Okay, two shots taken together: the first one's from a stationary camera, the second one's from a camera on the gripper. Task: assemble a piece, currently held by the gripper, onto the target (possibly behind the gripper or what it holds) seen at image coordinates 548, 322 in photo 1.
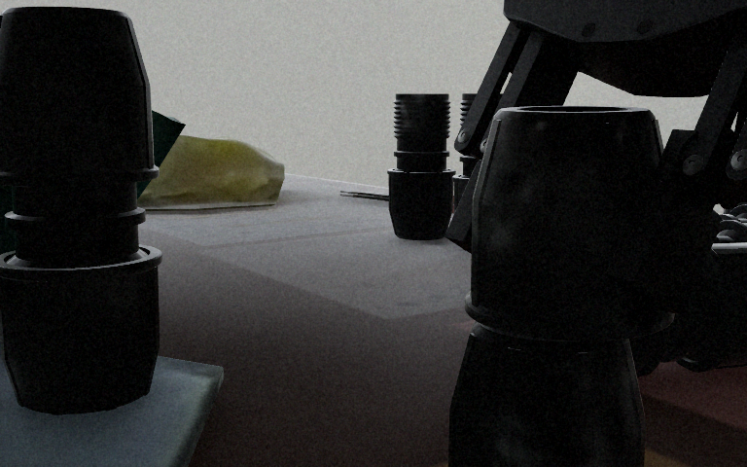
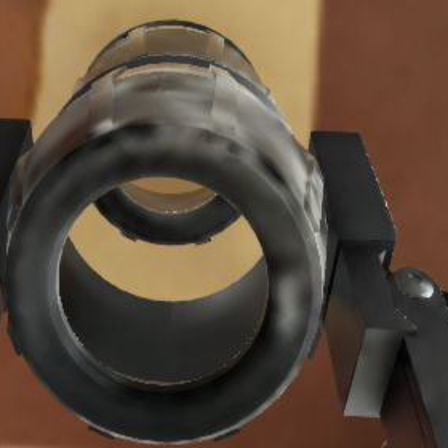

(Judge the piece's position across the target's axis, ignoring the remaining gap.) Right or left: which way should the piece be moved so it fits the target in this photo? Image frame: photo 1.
left
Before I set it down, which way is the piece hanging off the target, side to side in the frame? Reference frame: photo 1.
Right
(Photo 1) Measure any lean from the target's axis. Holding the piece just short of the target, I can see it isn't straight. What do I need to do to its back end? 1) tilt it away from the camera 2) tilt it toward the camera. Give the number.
1
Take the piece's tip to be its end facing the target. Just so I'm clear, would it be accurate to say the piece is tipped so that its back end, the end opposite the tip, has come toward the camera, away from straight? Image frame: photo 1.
Yes
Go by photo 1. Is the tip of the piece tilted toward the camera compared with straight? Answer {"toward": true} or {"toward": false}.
{"toward": false}
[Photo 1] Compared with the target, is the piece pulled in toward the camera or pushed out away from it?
Pushed out
